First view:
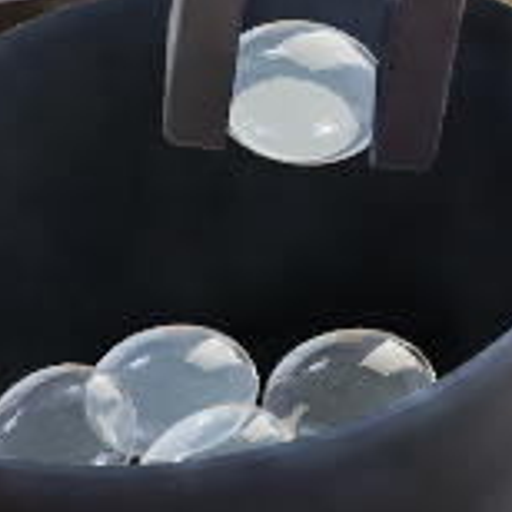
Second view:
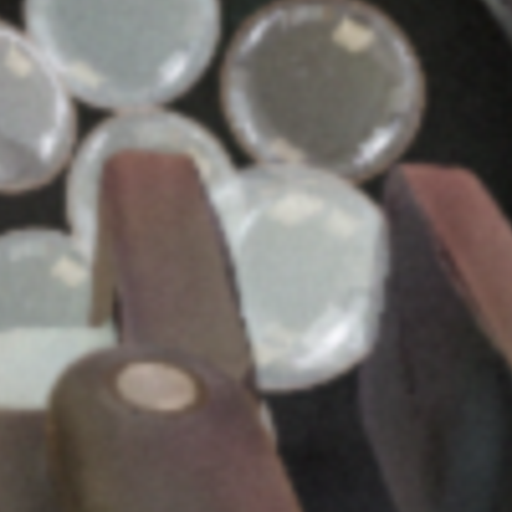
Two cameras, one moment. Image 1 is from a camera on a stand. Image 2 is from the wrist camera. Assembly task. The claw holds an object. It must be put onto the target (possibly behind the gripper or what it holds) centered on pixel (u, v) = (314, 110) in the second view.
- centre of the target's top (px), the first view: (342, 356)
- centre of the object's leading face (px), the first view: (296, 117)
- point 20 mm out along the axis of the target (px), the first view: (313, 210)
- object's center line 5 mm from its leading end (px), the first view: (302, 82)
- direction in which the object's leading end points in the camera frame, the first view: [-0.18, 0.73, 0.66]
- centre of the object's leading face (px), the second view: (269, 254)
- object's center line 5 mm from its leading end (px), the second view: (279, 289)
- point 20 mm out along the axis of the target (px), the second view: (287, 191)
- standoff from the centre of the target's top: 32.6 mm
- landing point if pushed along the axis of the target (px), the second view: (316, 113)
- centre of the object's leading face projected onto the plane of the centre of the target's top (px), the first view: (343, 357)
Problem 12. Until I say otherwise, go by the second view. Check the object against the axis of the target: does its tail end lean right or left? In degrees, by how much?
17.2° right
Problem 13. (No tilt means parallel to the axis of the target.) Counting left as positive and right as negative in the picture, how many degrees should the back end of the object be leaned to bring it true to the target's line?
17.2°
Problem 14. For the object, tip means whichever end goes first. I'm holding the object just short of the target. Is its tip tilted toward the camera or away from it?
Toward the camera.
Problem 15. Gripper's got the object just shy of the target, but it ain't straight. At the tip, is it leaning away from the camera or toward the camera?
Toward
